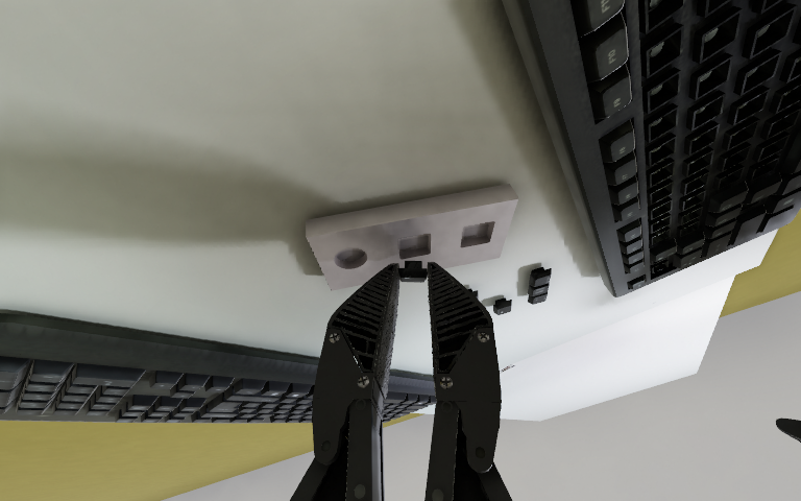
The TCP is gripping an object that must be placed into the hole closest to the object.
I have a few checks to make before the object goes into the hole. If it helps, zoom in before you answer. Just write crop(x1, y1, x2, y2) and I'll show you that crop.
crop(350, 200, 460, 310)
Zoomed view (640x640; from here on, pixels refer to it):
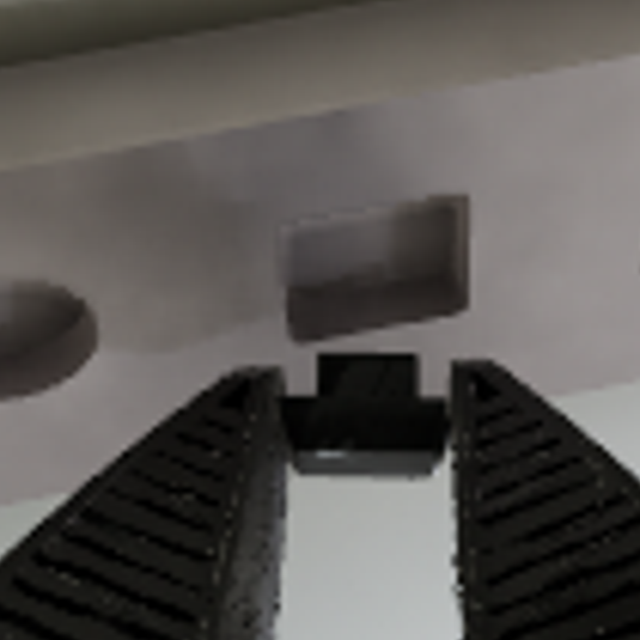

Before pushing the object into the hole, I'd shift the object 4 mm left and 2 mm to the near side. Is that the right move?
No. That move goes the wrong way. Tilt the object's back end 16° right and 20° to the near side, pivoting on its leading end. Shift the object 4 mm right and 2 mm to the near side. Then push it straight in.

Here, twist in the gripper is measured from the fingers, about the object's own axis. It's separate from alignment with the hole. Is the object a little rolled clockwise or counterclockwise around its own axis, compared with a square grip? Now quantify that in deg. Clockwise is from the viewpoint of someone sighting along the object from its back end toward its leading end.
Clockwise, 6°

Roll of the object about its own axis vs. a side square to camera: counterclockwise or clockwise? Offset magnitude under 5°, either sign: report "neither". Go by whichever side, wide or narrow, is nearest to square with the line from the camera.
neither

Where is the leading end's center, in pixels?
(367, 365)

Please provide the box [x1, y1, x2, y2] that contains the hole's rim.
[276, 190, 471, 346]

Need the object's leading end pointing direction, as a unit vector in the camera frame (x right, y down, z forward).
[0.02, -0.95, 0.30]

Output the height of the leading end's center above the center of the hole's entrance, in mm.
10 mm

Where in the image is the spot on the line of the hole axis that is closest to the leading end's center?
(399, 347)

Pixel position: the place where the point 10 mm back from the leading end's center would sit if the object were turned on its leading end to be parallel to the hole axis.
(389, 446)

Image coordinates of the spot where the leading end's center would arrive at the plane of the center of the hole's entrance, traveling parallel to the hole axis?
(346, 289)
